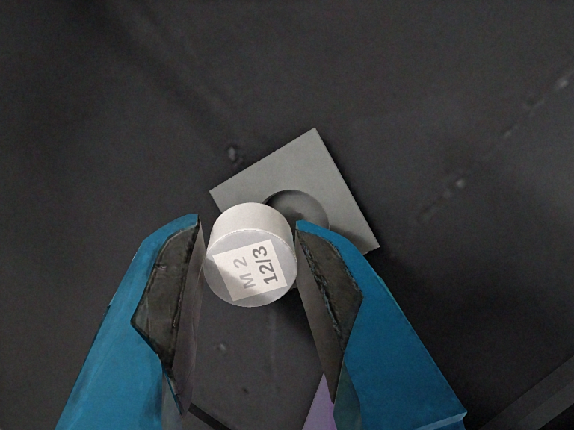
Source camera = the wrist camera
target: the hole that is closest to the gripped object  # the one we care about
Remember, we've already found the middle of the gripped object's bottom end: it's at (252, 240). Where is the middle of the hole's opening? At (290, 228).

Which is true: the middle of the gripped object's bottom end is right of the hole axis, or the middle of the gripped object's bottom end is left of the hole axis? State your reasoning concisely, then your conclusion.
Leading end at (252, 240), hole at (290, 228)
Gap along the axis ≈ 19.1 mm
Pushed straight in, it lands at (260, 233)
Its miss has a component of 29.8 px left
Scale that way ≈ 1.73 px/mm
Offset = 29.8 / 1.73 = 17.2 mm
Final answer: left

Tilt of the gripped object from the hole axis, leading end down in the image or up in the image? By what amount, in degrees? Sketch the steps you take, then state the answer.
Leading end at (252, 240)
20 mm back along its center line: (251, 261)
If it were straight, that would be at (240, 250)
The difference has a component of 12.2 px down in the image
At about 2.2 px/mm, that's 12.2 / 2.2 = 5.5 mm
Its rear end leans asin(5.5 / 20) = 16° that way, so its leading end points up in the image
Final answer: 16° up

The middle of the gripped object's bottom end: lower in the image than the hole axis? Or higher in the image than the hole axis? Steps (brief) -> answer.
Leading end at (252, 240), hole at (290, 228)
Gap along the axis ≈ 19.1 mm
Pushed straight in, it lands at (260, 233)
Its miss has a component of 5.4 px down in the image
Scale that way ≈ 1.72 px/mm
Offset = 5.4 / 1.72 = 3.1 mm
Final answer: lower

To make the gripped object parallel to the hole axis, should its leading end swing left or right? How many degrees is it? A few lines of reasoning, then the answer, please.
Leading end at (252, 240)
20 mm back along its center line: (251, 261)
If it were straight, that would be at (240, 250)
The difference has a component of 10.3 px right
At about 2.21 px/mm, that's 10.3 / 2.21 = 4.7 mm
Its rear end leans asin(4.7 / 20) = 14° that way, so its leading end points left
Final answer: 14° right
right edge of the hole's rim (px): (329, 229)
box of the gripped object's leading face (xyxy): [210, 202, 292, 273]
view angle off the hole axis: 12°
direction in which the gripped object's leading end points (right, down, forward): [-0.10, -0.40, 0.91]
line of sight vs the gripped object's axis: 29°
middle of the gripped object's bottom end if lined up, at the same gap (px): (285, 235)
